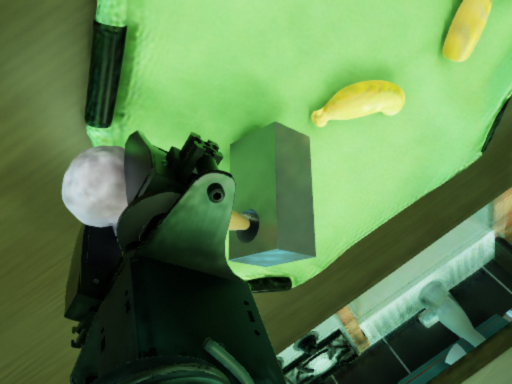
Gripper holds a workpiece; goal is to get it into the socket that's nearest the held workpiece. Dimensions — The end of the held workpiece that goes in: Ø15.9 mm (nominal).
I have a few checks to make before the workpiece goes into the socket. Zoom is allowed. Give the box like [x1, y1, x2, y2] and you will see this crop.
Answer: [200, 170, 300, 270]
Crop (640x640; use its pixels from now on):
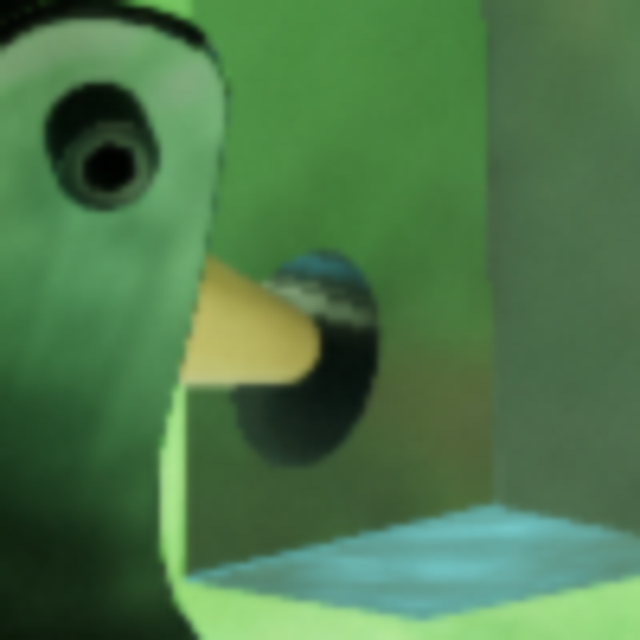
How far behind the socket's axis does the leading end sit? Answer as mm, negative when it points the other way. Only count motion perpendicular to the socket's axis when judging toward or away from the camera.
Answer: -4
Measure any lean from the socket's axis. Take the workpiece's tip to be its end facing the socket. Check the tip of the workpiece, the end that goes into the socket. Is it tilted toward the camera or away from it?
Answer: Toward the camera
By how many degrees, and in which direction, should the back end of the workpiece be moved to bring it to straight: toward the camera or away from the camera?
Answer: 4°, toward the camera
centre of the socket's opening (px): (303, 358)
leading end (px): (310, 351)
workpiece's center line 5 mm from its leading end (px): (261, 338)
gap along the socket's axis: 3 mm
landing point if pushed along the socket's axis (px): (333, 357)
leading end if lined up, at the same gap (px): (280, 353)
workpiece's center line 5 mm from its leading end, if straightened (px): (263, 340)
